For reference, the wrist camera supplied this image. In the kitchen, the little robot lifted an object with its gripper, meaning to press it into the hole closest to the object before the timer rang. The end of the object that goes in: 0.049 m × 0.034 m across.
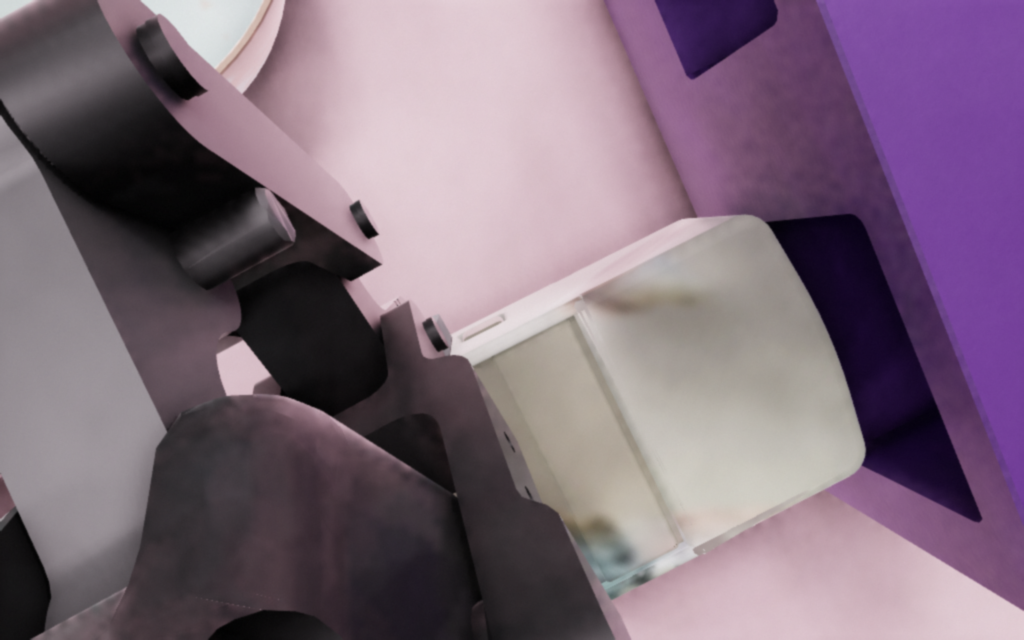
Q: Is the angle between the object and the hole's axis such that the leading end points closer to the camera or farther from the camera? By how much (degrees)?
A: Closer, 2°

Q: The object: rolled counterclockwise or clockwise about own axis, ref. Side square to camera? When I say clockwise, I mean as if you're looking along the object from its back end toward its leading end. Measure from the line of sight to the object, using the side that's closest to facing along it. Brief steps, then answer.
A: Across its leading end, its midline runs from [749, 236] to [823, 403]
Square to the camera, that would run from [739, 240] to [836, 406]
So it's rolled about 18° clockwise
Final answer: Clockwise

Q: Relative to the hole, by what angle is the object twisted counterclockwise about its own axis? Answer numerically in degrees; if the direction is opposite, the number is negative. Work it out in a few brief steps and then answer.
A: Across its leading end, its midline runs from [749, 236] to [823, 403]
Matched to the hole, that would run from [748, 236] to [823, 404]
So it's rolled about 1° clockwise
Final answer: -1

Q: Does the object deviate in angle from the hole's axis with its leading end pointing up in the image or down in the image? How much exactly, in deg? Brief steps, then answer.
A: Leading end at [786, 321]
50 mm back along its center line: [549, 442]
If it were straight, that would be at [548, 440]
The difference has a component of 1.9 px down in the image
At about 5.48 px/mm, that's 1.9 / 5.48 = 0.3 mm
Its back end leans asin(0.3 / 50) = 0° that way
Final answer: 0°

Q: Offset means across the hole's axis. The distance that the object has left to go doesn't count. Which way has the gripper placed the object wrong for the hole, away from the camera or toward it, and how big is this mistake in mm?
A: Away from the camera, 11.5 mm.

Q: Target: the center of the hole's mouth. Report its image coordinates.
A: [853, 357]

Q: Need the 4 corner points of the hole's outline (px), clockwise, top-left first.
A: [749, 223], [859, 212], [985, 527], [849, 459]

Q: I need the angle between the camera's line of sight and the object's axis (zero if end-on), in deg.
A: 71°

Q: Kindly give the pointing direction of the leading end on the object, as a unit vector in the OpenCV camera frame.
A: [0.89, -0.45, 0.02]

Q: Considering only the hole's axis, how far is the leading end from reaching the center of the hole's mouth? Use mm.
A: 2.2 mm

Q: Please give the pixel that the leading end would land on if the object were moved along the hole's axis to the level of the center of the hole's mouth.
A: [797, 316]

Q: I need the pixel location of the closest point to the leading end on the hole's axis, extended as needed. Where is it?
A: [841, 363]
